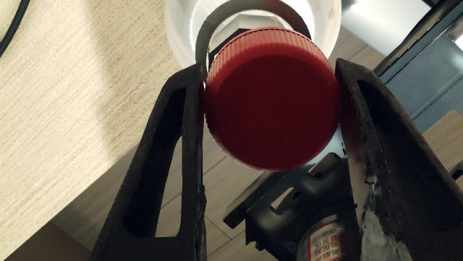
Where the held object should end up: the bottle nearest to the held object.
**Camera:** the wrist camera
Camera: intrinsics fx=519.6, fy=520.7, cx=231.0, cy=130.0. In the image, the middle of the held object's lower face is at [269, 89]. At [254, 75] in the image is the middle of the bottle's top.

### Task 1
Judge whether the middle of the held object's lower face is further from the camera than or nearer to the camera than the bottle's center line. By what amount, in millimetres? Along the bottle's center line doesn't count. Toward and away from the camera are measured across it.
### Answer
1.4 mm further
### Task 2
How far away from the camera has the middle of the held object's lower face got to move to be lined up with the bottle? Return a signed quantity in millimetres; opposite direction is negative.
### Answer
-1.4
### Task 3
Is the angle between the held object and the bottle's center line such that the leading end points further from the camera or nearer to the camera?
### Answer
further
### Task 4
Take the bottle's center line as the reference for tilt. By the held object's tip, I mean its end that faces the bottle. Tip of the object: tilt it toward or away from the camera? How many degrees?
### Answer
Toward, 4°
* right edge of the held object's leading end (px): [332, 83]
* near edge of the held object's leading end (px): [264, 26]
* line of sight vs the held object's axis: 19°
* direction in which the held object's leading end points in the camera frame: [0.01, -0.39, 0.92]
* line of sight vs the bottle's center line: 21°
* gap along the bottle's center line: 6.7 mm
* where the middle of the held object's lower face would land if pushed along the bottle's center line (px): [268, 79]
